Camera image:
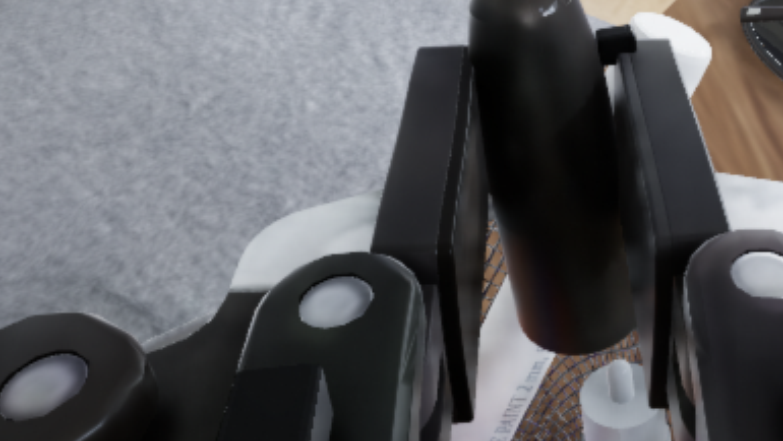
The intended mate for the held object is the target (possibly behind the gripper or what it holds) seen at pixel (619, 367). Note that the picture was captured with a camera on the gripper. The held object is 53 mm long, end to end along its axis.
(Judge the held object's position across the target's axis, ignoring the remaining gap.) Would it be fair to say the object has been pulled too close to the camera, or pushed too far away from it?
pulled
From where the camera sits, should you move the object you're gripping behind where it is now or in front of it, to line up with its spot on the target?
Behind
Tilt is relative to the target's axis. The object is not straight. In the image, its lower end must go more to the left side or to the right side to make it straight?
left
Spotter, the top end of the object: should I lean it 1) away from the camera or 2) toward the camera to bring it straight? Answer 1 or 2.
2
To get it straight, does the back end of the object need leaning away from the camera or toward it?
Toward the camera
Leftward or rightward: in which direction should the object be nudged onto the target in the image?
Rightward
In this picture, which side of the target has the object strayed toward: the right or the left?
It has strayed toward the left.
